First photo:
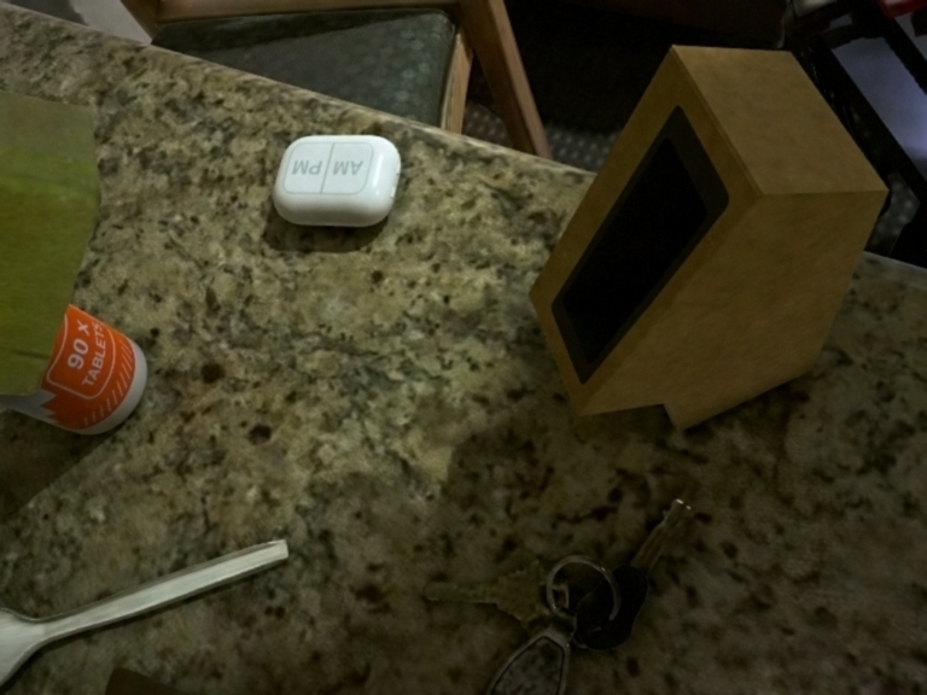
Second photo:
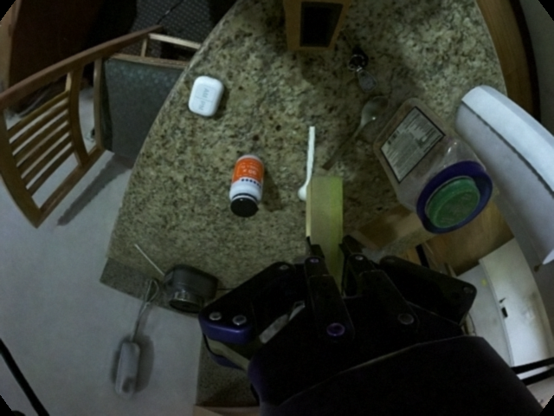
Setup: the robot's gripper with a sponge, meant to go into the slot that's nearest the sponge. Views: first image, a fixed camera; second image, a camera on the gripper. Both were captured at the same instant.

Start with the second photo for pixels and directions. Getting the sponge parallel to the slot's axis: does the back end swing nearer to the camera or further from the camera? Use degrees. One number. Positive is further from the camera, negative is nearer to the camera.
+16
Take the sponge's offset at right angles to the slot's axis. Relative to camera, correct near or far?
Far
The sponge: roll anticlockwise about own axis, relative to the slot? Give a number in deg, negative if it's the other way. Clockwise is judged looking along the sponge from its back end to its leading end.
0
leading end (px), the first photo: (66, 268)
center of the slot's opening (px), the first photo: (624, 263)
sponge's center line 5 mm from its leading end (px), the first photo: (38, 266)
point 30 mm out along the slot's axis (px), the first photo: (528, 270)
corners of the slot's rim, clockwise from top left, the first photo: (667, 135), (710, 213), (589, 368), (561, 300)
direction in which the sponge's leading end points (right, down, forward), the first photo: [0.80, 0.04, 0.59]
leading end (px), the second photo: (321, 181)
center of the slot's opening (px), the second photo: (318, 28)
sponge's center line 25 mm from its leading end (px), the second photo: (321, 212)
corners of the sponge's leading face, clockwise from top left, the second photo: (310, 175), (342, 175), (328, 185), (305, 186)
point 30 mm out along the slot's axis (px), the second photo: (319, 56)
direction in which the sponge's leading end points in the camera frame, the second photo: [-0.01, -1.00, 0.02]
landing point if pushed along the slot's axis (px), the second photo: (317, 23)
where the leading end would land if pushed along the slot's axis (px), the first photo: (637, 236)
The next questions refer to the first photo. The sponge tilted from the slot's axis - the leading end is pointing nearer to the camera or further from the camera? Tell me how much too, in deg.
13° further
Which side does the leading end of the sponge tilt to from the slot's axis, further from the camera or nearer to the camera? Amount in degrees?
13° further
